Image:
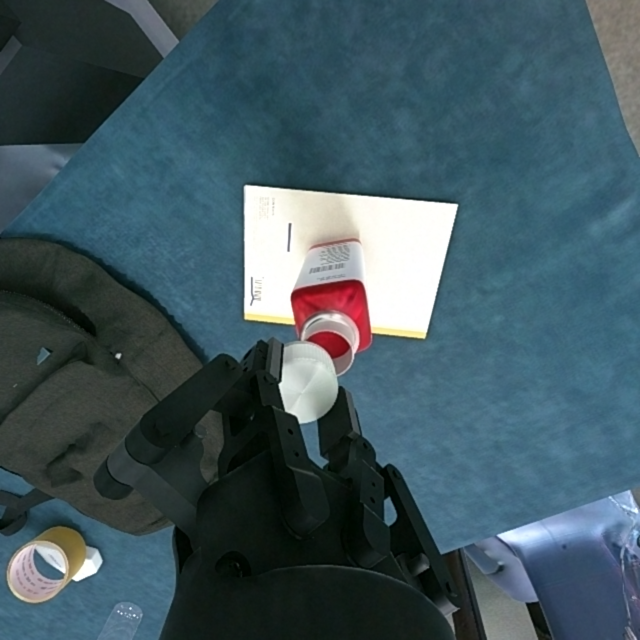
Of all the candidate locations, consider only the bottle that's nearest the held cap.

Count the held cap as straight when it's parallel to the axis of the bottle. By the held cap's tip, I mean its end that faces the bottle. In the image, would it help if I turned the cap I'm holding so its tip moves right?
Yes
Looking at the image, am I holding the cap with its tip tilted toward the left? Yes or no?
Yes
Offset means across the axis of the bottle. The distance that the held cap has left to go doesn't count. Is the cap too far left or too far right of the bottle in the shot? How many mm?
Left, 14.2 mm
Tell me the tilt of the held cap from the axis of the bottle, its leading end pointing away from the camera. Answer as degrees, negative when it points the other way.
6
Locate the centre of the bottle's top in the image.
(326, 354)
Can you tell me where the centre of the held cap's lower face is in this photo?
(298, 373)
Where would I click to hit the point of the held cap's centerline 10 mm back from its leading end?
(300, 382)
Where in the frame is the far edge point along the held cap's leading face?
(293, 404)
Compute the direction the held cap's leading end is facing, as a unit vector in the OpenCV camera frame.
[-0.13, -0.37, 0.92]
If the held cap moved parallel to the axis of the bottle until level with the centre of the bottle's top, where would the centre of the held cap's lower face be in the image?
(304, 351)
